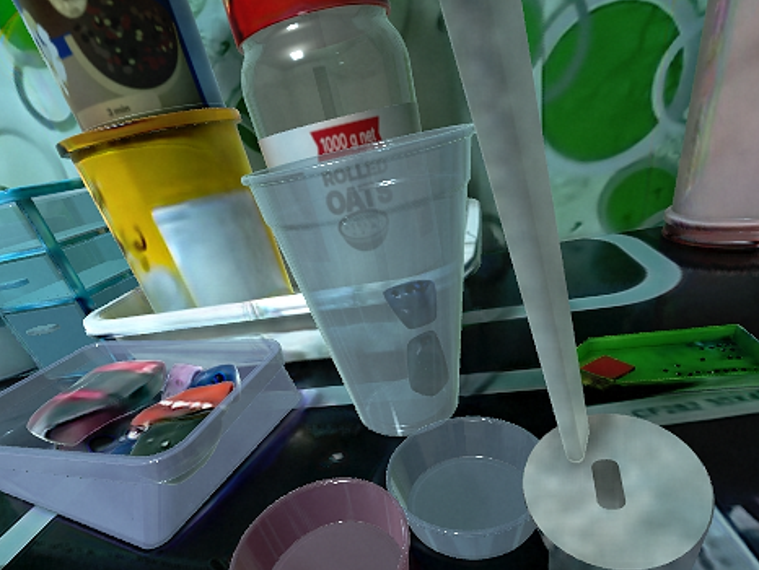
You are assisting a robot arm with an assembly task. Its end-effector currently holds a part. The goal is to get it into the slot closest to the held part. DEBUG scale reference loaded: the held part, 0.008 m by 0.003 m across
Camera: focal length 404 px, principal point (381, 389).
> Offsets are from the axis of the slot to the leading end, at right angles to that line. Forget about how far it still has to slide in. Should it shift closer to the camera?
Yes
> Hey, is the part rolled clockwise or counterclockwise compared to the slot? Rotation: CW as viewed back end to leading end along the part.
clockwise
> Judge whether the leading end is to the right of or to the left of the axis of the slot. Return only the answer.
left
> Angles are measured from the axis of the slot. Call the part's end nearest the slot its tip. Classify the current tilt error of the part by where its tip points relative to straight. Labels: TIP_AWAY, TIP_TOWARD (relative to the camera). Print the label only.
TIP_AWAY
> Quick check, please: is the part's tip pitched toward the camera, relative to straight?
No
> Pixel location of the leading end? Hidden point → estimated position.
(578, 443)
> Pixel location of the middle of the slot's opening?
(608, 483)
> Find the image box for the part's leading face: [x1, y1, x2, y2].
[566, 425, 589, 462]
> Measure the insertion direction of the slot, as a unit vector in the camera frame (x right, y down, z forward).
[0.44, 0.56, 0.70]
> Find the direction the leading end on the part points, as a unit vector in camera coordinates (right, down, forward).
[0.45, 0.52, 0.73]
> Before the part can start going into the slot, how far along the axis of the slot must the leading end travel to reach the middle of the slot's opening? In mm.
0 mm
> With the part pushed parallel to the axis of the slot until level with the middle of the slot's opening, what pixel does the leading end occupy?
(578, 444)
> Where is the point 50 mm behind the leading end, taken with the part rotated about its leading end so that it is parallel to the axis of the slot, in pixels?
(532, 226)
